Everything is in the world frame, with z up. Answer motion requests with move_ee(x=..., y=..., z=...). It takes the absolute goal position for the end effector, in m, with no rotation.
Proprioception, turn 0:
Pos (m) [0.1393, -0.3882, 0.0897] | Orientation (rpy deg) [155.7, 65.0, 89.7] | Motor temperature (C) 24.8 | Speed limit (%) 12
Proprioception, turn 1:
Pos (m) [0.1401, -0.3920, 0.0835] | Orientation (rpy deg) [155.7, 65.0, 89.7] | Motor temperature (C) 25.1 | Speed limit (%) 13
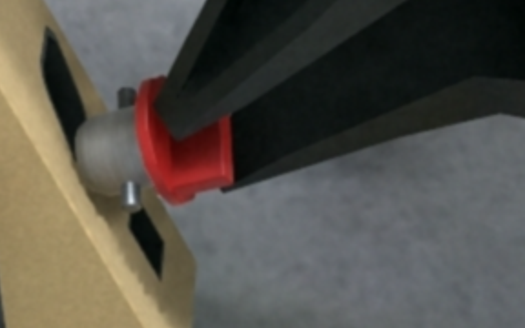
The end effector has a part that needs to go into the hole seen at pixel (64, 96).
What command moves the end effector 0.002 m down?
move_ee(x=0.1401, y=-0.3920, z=0.0815)
